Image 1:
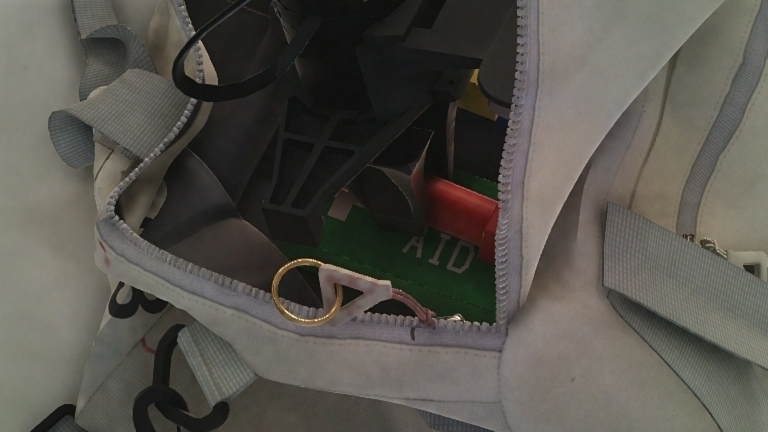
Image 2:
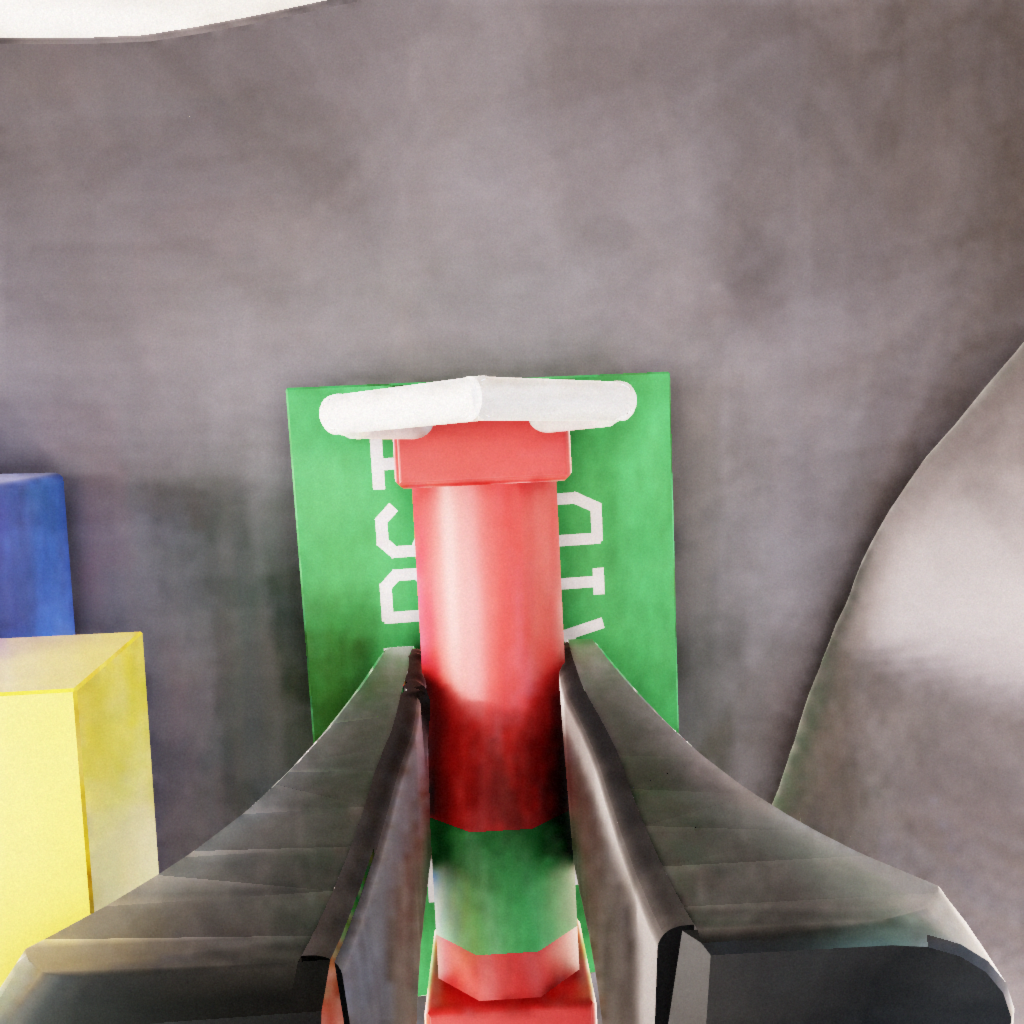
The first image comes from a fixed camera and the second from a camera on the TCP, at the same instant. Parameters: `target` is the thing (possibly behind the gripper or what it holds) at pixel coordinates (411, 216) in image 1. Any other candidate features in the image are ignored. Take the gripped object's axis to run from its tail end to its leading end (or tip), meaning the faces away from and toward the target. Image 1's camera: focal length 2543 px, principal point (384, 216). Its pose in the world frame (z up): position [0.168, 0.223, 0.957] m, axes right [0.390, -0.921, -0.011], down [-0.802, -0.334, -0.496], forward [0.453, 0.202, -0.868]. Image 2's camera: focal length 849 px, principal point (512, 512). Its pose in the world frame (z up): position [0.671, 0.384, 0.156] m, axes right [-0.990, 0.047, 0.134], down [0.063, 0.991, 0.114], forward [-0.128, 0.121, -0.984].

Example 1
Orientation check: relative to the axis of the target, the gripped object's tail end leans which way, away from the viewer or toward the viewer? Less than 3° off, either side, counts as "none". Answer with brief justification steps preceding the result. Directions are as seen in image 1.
Leading end at (413, 209)
10 mm back along its center line: (416, 195)
If it were straight, that would be at (413, 197)
The difference has a component of 1.4 px away from the viewer
At about 2.08 px/mm, that's 1.4 / 2.08 = 0.7 mm
Its tail end leans asin(0.7 / 10) = 4° that way, so its leading end points toward the viewer
So: Away

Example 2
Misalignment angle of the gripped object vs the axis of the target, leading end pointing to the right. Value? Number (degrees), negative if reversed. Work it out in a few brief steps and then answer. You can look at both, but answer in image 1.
Leading end at (413, 209)
10 mm back along its center line: (416, 195)
If it were straight, that would be at (413, 197)
The difference has a component of 2.7 px to the right
At about 2.4 px/mm, that's 2.7 / 2.4 = 1.1 mm
Its tail end leans asin(1.1 / 10) = 6° that way, so its leading end points to the left
So: -6

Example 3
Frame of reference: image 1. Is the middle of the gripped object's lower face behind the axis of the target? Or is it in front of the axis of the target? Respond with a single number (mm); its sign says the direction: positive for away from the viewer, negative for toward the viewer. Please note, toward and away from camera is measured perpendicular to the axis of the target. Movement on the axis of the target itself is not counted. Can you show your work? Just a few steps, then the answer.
Image 1: leading end at (413, 209), target at (411, 216)
Image 2: leading end at (496, 702), target at (499, 695)
Let g be the gap along the axis, d the offset away from image 1's camera, and s the offset to the right in image 1
s ≈ 1.1 mm
In image 1 it looks 3.1 mm out along the axis: 0.5 g + 0.87 d = 3.1
In image 2 it looks -0.8 mm across the axis (right is positive): -0.99 d - 0.11 s = -0.8
Solving: g = 5.0 mm, d = 0.7 mm
So: 0.7

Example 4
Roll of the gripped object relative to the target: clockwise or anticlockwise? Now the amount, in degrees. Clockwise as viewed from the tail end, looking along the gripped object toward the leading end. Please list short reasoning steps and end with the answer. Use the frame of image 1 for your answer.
Across its leading end, its midline runs from (316, 168) to (512, 249)
Matched to the target, that would run from (315, 169) to (513, 249)
So it's rolled about 0°
So: 0°
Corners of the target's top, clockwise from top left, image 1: (331, 123), (546, 199), (494, 313), (275, 233)
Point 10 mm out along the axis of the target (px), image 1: (411, 204)
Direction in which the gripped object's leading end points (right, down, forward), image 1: [-0.10, 0.55, 0.83]
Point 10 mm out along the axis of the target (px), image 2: (507, 718)
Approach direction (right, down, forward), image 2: [-0.13, -0.11, 0.98]
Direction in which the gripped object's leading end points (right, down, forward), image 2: [-0.03, -0.04, 1.00]
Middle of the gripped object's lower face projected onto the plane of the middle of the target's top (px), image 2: (492, 691)
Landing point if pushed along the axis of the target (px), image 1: (413, 214)

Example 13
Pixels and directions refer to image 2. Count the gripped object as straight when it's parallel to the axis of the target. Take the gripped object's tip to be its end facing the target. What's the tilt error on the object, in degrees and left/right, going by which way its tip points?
4° right

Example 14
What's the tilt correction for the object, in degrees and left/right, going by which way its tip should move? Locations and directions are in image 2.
4° left

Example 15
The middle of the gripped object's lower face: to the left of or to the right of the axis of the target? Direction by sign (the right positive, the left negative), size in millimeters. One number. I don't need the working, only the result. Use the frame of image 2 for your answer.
-0.9

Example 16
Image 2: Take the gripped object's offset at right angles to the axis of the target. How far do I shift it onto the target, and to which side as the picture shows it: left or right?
0.9 mm to the right
